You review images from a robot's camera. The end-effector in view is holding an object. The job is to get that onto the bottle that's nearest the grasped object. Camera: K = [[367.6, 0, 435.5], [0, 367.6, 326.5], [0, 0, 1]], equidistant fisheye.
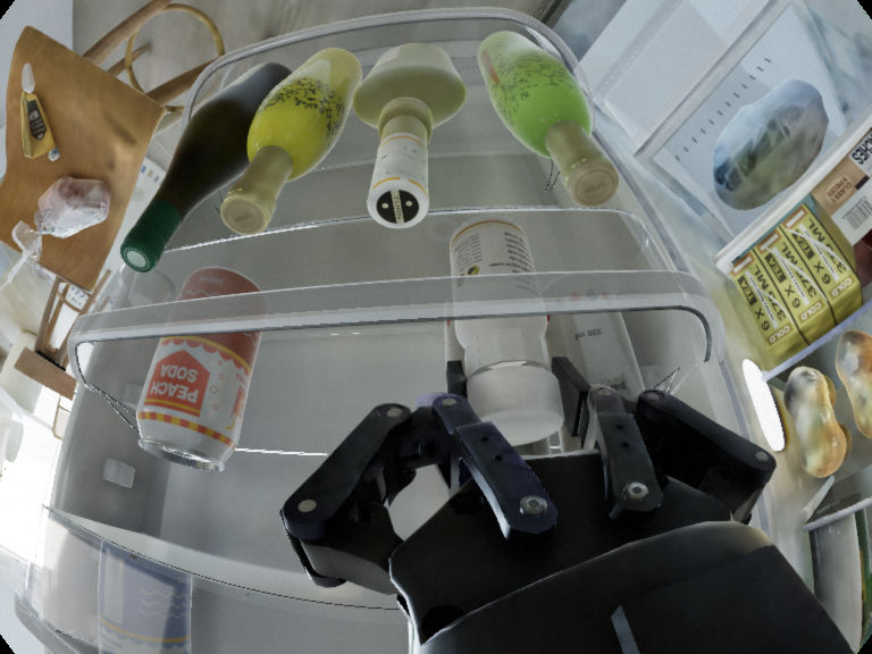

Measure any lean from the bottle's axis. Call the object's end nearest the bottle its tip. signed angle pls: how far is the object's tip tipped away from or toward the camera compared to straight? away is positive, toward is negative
+5°
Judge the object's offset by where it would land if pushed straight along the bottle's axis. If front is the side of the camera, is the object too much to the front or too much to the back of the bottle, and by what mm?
Too much to the back, 3.9 mm.
